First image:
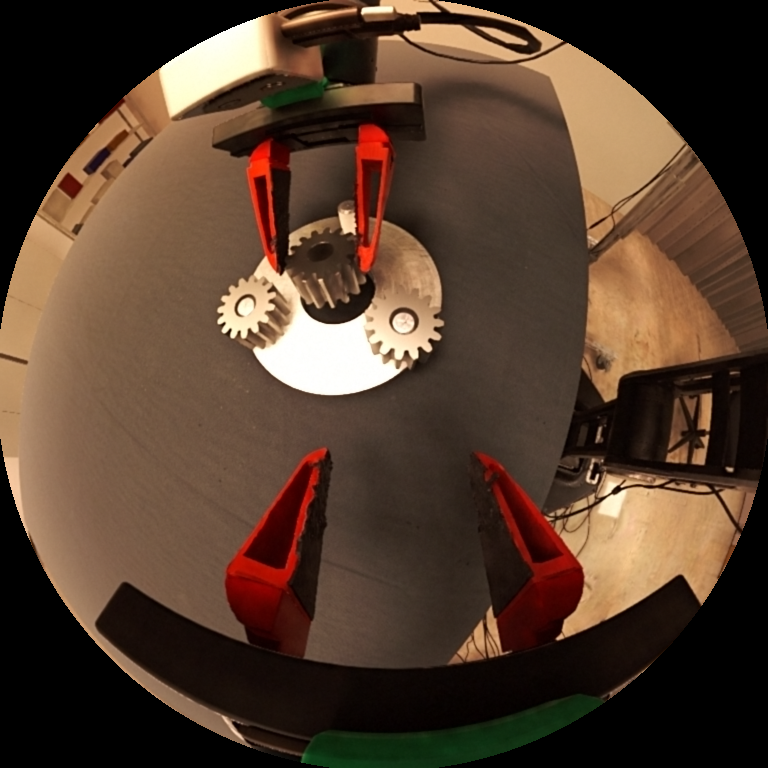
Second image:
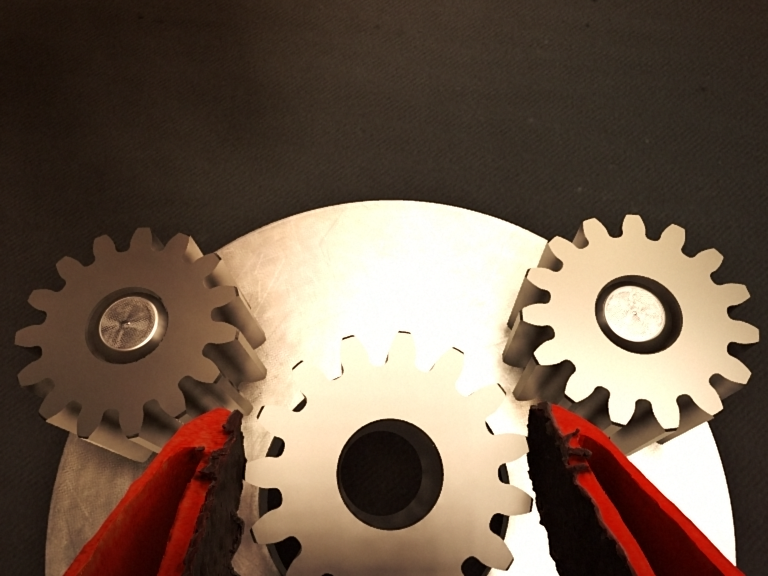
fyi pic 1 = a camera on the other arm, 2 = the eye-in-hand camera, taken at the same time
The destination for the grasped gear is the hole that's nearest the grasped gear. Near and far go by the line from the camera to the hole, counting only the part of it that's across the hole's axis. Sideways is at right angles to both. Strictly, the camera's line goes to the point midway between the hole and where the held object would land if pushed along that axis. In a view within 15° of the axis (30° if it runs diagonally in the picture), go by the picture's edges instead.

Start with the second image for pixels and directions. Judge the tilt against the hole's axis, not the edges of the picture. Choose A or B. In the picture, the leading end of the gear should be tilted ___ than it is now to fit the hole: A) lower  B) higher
A

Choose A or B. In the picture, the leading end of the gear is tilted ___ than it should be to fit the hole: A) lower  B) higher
B

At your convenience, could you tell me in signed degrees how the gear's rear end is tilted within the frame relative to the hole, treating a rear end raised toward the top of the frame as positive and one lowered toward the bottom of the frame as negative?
-8°

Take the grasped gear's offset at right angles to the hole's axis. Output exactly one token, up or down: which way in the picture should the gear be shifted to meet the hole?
down

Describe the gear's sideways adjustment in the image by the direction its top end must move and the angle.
Left, 5°

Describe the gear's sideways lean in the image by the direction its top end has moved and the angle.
Right, 5°
